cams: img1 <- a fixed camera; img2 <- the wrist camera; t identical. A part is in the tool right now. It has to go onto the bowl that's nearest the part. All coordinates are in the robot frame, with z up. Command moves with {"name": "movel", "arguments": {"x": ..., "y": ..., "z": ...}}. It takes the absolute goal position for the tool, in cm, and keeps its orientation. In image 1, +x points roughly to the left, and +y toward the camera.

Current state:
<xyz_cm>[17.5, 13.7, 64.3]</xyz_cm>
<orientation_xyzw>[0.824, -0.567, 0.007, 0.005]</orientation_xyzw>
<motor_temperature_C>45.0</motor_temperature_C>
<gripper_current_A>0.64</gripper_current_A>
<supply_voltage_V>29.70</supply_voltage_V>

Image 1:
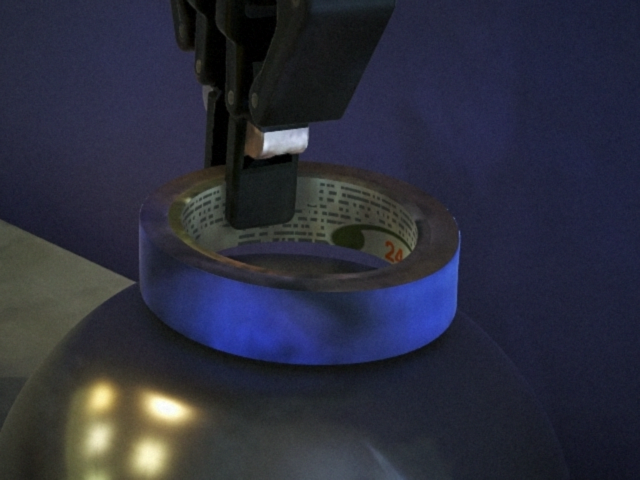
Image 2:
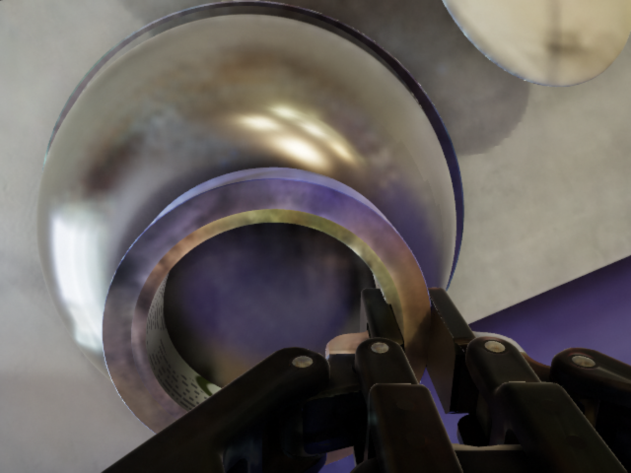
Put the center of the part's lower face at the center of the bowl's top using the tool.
{"name": "movel", "arguments": {"x": 17.7, "y": 15.0, "z": 64.2}}
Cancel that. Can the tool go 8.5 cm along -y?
{"name": "movel", "arguments": {"x": 17.5, "y": 5.2, "z": 64.3}}
